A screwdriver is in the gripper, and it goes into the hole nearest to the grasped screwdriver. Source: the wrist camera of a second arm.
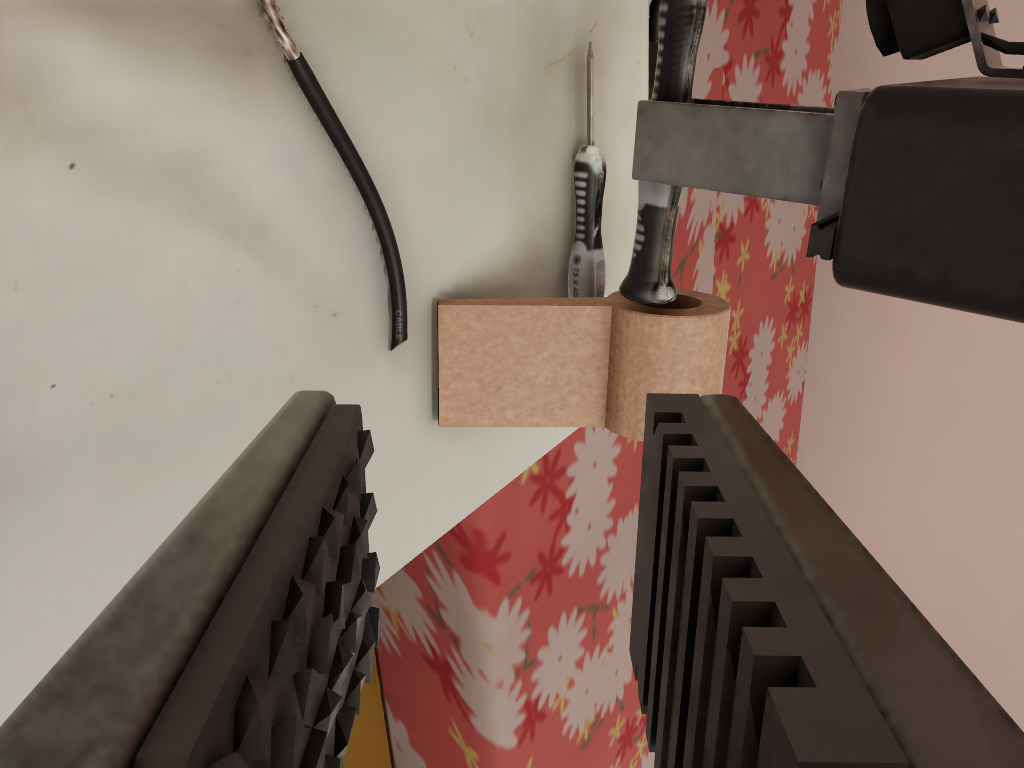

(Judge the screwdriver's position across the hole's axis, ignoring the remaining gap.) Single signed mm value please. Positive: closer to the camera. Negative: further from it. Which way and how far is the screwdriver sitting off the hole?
13

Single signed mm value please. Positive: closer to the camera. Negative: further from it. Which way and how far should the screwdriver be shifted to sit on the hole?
-13

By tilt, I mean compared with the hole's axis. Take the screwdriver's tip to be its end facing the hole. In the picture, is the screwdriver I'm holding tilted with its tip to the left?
Yes

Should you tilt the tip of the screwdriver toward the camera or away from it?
toward

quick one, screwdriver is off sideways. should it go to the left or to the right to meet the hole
to the right

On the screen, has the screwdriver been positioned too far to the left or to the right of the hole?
It has been positioned too far to the left.
